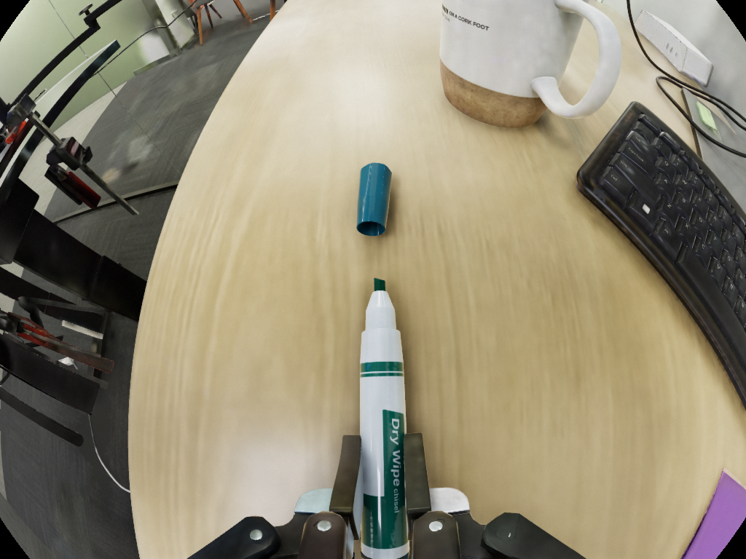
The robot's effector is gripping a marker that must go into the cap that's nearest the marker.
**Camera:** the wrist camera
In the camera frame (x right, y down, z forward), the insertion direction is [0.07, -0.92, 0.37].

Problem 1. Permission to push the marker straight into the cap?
No. Swing the marker's tail end 5.1° left, pivoting on its leading end. Move the marker 5.0 mm left and 2.1 mm away from the camera. Then guide it straight in.
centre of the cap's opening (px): [370, 228]
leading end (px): [378, 277]
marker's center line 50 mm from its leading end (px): [381, 395]
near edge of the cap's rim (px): [371, 221]
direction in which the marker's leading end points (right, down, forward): [-0.02, -0.93, 0.37]
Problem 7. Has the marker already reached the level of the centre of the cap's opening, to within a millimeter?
no
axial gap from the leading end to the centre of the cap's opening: 25.3 mm
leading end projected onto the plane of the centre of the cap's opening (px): [381, 227]
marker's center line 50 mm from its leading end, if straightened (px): [369, 395]
